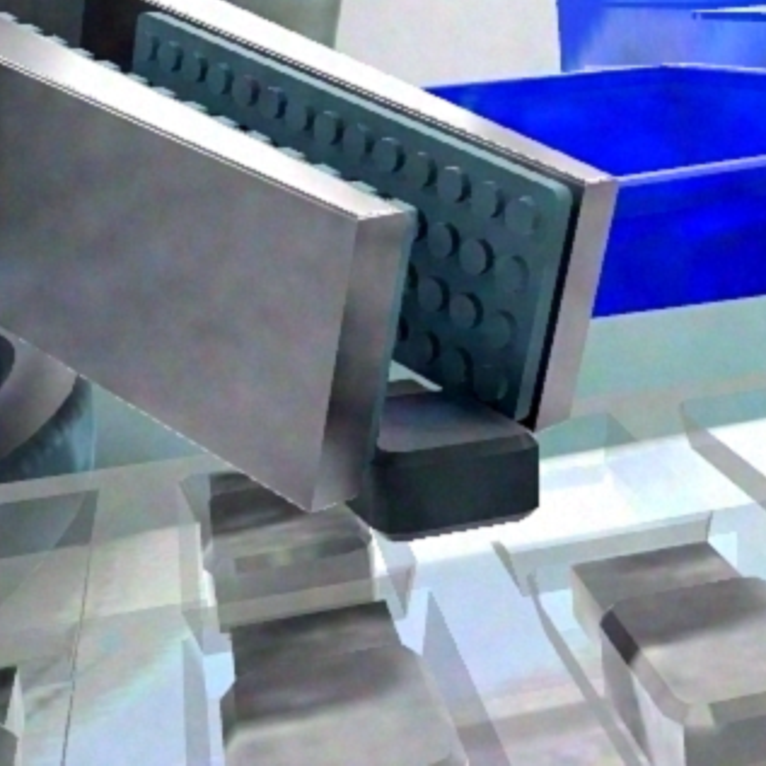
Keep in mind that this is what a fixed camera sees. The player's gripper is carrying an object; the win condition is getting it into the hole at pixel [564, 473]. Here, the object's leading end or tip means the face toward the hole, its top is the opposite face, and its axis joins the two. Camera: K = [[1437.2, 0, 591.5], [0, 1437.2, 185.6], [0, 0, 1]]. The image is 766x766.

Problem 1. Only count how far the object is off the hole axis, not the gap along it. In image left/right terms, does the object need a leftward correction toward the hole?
No

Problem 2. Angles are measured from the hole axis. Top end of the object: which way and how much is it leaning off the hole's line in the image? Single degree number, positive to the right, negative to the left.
3°

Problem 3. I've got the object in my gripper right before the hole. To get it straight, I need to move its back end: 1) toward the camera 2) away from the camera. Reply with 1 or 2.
1

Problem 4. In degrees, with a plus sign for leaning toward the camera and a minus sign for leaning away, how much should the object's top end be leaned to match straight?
+2°

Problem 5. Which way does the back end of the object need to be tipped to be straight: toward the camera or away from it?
The back end needs to be tipped toward the camera.

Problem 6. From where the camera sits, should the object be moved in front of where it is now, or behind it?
behind

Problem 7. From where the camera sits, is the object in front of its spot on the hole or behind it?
in front
